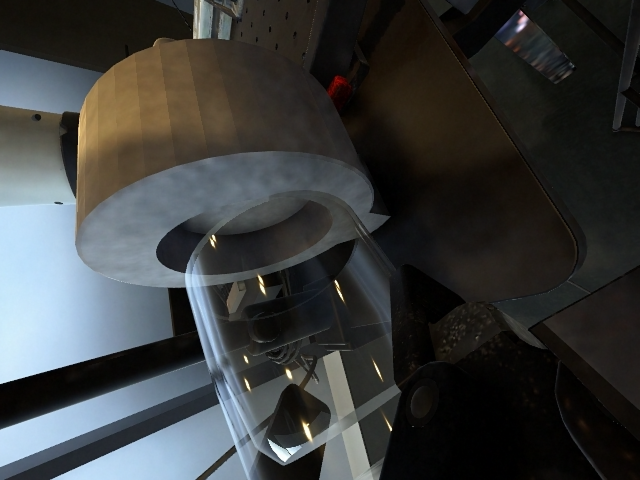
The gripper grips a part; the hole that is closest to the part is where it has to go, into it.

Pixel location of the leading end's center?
(285, 267)
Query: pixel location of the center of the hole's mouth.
(255, 244)
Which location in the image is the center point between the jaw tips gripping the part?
(359, 341)
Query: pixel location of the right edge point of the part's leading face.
(359, 238)
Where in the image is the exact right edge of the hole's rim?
(331, 225)
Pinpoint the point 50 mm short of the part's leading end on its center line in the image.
(342, 382)
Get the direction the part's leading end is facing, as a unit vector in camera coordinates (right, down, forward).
[-0.45, -0.64, 0.62]
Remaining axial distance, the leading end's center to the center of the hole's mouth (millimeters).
16 mm
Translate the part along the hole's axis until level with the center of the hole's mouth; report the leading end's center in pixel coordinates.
(275, 234)
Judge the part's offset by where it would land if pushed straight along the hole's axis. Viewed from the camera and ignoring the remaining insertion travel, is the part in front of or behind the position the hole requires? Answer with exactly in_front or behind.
in_front
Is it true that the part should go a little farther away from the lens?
Yes
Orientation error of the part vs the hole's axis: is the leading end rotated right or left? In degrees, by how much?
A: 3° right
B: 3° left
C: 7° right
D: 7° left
D
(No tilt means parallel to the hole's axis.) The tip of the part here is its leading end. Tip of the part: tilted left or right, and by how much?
Left by 7°
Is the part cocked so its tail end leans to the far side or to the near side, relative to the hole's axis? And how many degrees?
Near side, 23°
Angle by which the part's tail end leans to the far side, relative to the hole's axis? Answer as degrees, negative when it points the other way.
-23
